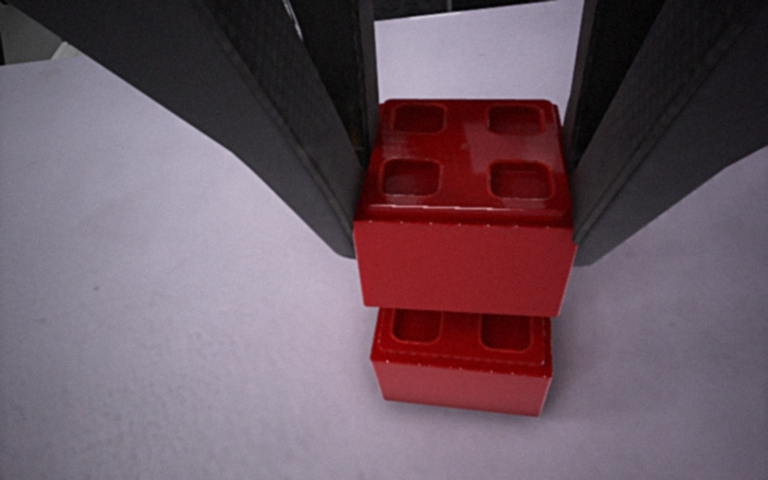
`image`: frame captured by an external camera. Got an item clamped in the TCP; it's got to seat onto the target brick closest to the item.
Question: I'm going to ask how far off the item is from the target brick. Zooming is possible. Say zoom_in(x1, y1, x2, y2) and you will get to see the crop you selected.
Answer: zoom_in(310, 120, 650, 460)
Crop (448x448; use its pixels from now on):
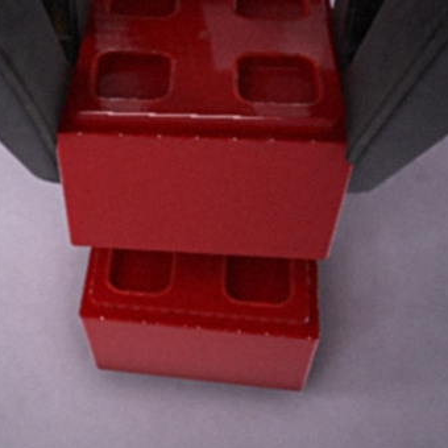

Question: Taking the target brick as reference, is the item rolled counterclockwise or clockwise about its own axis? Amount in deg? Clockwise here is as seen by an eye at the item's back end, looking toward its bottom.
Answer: 3° counterclockwise

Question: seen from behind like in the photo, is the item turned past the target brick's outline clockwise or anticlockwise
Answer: anticlockwise

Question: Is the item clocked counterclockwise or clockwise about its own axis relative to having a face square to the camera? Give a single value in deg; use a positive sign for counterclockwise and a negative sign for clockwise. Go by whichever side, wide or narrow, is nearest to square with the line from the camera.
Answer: +1

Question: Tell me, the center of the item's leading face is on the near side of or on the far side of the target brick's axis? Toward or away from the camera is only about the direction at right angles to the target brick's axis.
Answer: far side

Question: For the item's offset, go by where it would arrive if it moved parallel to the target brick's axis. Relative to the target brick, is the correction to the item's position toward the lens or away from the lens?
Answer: Toward the lens

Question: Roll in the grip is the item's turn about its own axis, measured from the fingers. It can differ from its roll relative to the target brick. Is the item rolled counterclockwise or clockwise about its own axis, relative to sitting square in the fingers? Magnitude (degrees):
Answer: 2° counterclockwise

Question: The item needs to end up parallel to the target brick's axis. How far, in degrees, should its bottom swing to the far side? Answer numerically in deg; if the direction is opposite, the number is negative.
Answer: +8

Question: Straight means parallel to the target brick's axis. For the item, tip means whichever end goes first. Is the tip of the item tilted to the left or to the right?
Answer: The tip is tilted to the left.

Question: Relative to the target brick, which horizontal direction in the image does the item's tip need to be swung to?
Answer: Right
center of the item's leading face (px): [198, 162]
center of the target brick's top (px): [202, 218]
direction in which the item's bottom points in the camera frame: [0.06, 0.71, 0.70]
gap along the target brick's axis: 6.7 mm
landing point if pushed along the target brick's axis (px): [198, 190]
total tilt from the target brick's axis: 9°
